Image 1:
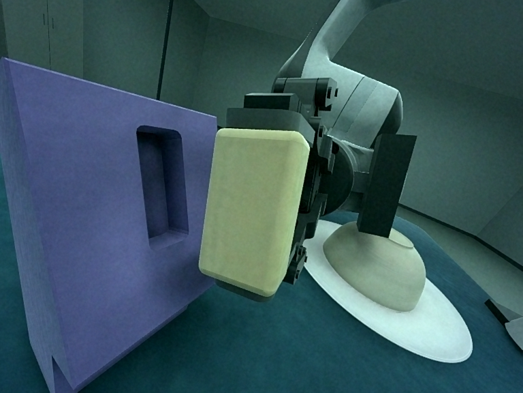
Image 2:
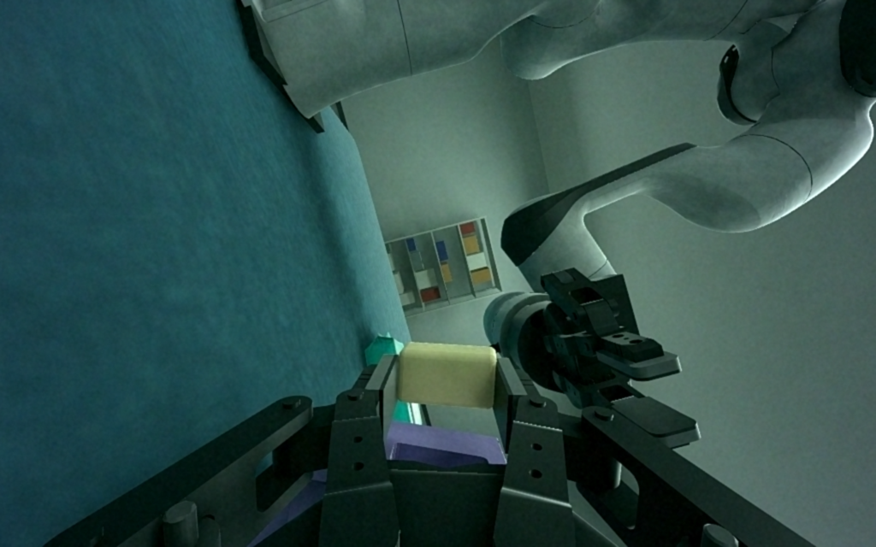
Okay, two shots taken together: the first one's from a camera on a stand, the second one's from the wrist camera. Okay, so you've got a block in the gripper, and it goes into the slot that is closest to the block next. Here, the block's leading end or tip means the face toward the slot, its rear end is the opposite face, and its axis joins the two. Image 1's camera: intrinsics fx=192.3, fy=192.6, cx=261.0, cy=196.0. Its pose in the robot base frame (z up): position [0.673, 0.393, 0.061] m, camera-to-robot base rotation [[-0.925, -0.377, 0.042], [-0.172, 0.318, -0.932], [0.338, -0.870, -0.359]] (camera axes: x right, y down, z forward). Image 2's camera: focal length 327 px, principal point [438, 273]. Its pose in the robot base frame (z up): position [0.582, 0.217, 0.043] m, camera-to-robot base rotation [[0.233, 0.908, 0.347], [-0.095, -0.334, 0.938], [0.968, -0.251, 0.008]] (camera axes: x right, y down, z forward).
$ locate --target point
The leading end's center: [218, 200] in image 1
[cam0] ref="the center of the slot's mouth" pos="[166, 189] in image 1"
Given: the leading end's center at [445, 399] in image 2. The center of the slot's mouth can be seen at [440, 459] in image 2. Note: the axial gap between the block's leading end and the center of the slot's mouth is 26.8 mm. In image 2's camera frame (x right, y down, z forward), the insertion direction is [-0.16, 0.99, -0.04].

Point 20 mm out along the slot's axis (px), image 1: [202, 192]
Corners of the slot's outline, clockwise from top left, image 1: [135, 123], [181, 130], [189, 237], [150, 253]
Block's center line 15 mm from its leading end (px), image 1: [261, 211]
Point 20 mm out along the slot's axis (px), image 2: [448, 415]
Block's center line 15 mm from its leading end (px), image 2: [446, 368]
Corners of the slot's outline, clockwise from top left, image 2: [394, 441], [487, 457], [493, 478], [389, 461]
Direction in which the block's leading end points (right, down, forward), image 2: [-0.01, 0.99, 0.10]
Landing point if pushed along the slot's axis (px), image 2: [436, 458]
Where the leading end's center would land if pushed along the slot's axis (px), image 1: [167, 194]
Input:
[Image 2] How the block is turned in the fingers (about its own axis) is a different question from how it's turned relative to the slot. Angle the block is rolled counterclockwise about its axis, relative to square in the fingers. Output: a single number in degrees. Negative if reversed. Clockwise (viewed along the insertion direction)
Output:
-6
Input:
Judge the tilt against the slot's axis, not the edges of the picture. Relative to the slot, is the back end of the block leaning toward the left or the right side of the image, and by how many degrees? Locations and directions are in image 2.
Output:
Toward the left side, 8 degrees
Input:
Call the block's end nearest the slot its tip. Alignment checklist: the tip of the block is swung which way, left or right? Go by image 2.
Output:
right
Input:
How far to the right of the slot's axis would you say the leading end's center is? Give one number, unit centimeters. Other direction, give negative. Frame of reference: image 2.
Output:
-0.2
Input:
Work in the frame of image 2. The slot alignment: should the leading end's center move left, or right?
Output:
Right
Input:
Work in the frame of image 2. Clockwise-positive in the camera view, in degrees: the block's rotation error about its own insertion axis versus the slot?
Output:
7°
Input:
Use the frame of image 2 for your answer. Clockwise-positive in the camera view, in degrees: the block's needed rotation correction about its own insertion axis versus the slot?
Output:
-7°
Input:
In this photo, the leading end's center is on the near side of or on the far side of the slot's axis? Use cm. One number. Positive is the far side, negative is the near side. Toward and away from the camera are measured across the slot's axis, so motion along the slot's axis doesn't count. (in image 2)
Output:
0.0
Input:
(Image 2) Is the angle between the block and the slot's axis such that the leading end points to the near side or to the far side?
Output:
Far side
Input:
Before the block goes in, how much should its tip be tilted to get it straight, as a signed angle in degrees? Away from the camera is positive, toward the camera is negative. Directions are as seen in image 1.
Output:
+10°
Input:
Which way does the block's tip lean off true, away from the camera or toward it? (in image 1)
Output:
Toward
